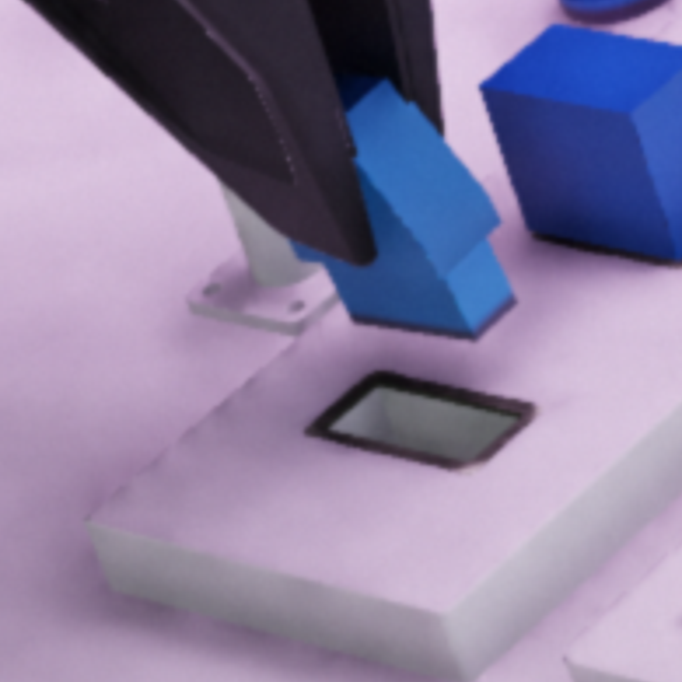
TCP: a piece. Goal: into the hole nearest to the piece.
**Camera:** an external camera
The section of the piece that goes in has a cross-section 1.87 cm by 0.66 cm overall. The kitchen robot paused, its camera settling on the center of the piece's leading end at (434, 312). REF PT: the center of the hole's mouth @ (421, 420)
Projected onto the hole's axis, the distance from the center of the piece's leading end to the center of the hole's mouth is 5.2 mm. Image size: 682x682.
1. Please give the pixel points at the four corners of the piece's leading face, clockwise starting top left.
(352, 323), (394, 284), (519, 302), (476, 342)
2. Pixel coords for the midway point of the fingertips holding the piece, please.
(359, 213)
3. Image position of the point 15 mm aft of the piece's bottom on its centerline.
(373, 190)
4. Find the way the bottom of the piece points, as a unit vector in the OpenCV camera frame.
[0.42, 0.80, 0.43]
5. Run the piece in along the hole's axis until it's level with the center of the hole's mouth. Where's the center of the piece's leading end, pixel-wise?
(450, 356)
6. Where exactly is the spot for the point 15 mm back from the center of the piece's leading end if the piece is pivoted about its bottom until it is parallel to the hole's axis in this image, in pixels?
(389, 186)
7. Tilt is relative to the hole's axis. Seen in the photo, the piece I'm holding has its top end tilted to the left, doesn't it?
Yes
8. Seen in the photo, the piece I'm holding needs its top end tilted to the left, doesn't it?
No
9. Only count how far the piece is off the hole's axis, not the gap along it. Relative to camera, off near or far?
Far
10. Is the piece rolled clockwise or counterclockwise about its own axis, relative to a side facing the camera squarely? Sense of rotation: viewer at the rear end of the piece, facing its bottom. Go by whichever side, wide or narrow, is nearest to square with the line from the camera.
Counterclockwise
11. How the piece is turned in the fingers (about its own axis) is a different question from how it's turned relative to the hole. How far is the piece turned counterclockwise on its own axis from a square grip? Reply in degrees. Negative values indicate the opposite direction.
-1
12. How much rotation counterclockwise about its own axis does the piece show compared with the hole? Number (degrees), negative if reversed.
-2
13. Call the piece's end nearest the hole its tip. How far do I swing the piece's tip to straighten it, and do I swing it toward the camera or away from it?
2°, away from the camera
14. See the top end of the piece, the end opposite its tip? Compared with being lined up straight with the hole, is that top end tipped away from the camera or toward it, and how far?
Away from the camera, 2 degrees.
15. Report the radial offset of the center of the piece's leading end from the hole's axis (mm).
11.2 mm
